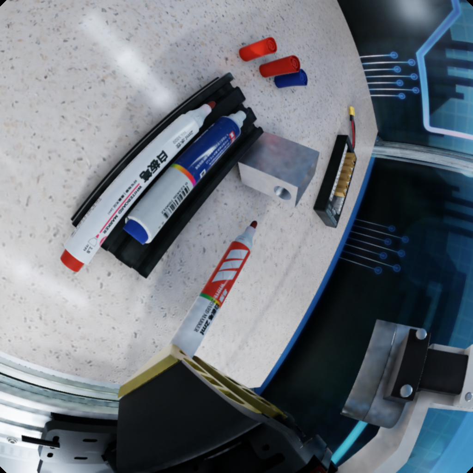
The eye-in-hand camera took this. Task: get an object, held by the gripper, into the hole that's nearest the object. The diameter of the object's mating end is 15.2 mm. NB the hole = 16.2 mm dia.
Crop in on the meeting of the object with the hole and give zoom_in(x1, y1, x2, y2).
zoom_in(180, 160, 350, 330)
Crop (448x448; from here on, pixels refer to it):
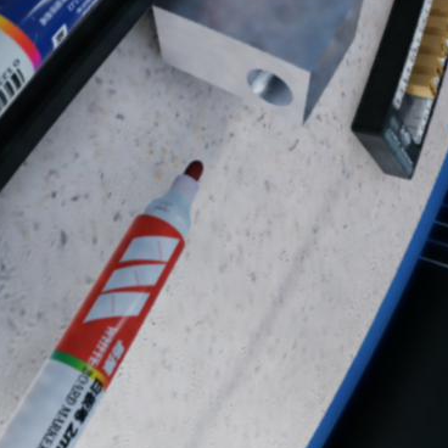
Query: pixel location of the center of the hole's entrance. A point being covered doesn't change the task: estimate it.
(269, 88)
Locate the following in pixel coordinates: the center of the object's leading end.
(199, 161)
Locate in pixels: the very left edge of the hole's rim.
(247, 73)
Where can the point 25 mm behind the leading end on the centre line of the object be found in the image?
(160, 229)
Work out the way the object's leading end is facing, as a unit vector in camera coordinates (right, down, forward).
[0.45, -0.74, 0.50]
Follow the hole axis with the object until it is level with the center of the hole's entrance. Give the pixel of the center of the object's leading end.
(257, 76)
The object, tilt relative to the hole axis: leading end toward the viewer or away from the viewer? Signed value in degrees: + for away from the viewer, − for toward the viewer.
14
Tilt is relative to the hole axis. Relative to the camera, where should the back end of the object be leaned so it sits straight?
Away from the camera
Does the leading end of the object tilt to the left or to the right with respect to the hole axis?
Left
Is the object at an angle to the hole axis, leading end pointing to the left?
Yes
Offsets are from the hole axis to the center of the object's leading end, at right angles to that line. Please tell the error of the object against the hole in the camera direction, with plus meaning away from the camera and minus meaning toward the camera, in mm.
-1.4 mm
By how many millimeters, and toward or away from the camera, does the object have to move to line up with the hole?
1.4 mm away from the camera.
